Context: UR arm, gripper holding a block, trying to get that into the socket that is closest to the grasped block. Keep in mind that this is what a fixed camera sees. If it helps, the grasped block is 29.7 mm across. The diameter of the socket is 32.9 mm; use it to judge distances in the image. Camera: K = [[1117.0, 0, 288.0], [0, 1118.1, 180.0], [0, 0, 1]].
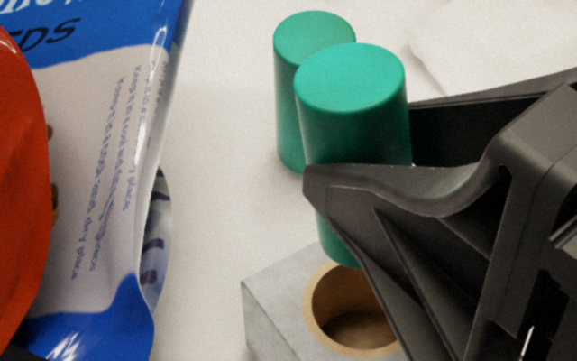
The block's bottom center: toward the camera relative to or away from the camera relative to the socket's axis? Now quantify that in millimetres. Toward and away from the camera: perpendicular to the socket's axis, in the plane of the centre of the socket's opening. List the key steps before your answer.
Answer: Bottom at (368, 233), socket at (363, 303)
Gap along the axis ≈ 27.2 mm
Pushed straight in, it lands at (364, 284)
Its miss has a component of 19.1 px away from the camera
Scale that way ≈ 2.67 px/mm
Offset = 19.1 / 2.67 = 7.2 mm
So: away, 7.2 mm
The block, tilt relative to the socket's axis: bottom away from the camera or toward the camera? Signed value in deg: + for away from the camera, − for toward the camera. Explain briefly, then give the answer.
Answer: If it were straight, the block would be seen about 36° from end-on
It's seen about 44° from end-on
Its back end leans 44 - 36 = 8° away from the camera, so its bottom points toward the camera
So: -8
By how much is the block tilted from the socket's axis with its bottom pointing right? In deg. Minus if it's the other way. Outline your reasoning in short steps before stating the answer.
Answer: Bottom at (368, 233)
50 mm back along its center line: (351, 104)
If it were straight, that would be at (375, 121)
The difference has a component of 25.5 px left
At about 3.77 px/mm, that's 25.5 / 3.77 = 6.8 mm
Its back end leans asin(6.8 / 50) = 8° that way, so its bottom points right
So: 8
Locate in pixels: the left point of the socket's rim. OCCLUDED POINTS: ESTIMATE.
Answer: (311, 299)
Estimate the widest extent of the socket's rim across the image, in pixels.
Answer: 105 px
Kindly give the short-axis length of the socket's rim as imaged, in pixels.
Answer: 89 px
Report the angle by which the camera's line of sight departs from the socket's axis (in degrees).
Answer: 33 degrees
